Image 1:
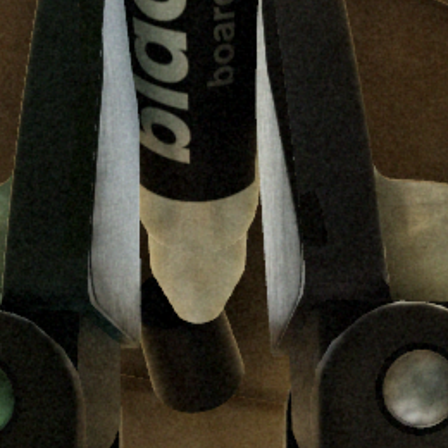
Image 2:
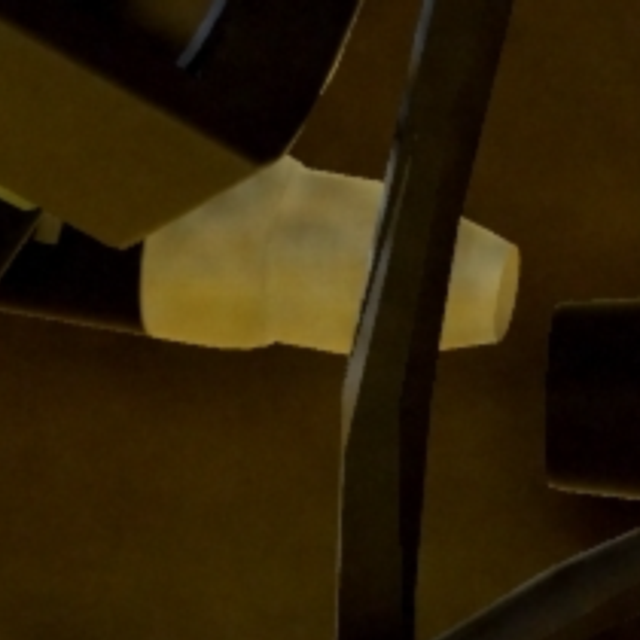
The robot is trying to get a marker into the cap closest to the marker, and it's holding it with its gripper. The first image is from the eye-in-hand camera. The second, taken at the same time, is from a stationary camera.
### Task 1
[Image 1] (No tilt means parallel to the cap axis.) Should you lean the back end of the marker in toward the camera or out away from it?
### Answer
away

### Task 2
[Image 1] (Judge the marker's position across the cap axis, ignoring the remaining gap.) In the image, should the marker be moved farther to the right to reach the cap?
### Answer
No

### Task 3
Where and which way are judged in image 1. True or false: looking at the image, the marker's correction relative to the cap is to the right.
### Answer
False

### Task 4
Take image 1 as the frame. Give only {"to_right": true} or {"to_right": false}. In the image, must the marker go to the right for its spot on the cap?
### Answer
{"to_right": false}

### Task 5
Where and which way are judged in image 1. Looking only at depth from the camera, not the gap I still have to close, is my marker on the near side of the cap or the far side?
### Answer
It's on the near side.

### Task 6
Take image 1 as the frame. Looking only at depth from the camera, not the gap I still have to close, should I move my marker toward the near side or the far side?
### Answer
Toward the far side.

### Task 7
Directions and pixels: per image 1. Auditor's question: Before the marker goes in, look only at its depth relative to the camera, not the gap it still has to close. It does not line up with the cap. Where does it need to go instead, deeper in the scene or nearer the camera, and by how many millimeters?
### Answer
Deeper in the scene, 7.3 mm

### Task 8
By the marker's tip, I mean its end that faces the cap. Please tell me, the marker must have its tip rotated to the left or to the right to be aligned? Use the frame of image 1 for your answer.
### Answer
To the right.

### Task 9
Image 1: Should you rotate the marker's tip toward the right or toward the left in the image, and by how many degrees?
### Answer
Toward the right, 10°

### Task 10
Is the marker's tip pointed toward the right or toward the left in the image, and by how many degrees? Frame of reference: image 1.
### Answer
Toward the left, 10°
